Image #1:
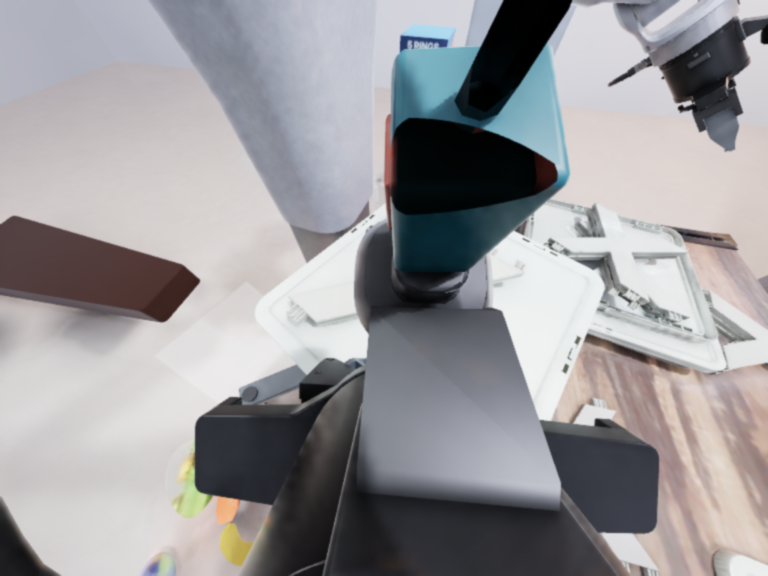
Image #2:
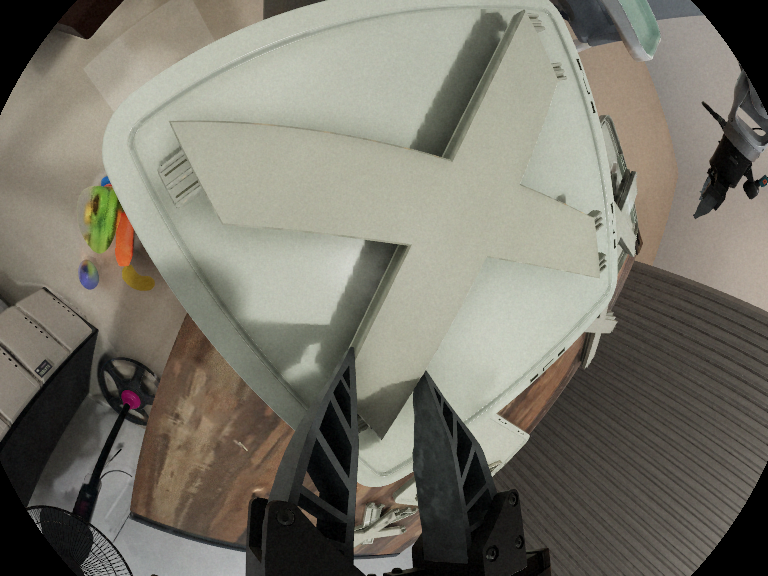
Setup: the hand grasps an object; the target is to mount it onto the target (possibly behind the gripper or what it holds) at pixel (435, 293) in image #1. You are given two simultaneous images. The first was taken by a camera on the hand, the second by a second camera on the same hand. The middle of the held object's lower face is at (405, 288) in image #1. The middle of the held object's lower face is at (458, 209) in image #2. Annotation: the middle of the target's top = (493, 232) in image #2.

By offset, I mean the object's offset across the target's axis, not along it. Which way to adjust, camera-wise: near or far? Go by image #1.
Far.
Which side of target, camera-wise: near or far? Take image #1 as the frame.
Near.
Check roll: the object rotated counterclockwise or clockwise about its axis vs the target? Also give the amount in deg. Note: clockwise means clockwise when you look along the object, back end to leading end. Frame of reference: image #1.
0 degrees
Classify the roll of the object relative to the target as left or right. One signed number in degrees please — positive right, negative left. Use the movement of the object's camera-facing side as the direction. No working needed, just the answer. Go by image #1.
0
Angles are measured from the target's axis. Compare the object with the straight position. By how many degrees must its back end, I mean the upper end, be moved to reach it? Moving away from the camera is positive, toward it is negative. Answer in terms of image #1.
+2°
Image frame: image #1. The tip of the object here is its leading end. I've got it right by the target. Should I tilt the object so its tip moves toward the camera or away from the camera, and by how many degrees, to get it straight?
Tip toward the camera, 2°
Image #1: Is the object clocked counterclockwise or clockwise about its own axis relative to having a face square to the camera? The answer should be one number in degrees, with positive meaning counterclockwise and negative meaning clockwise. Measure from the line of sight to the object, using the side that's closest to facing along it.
-35
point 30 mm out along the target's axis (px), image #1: (442, 274)
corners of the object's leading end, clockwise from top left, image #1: (282, 308), (399, 205), (525, 269), (417, 435)
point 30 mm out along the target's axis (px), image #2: (542, 244)
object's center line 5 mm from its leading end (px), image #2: (465, 210)
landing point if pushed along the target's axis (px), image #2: (446, 207)
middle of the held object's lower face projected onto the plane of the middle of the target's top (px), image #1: (405, 293)
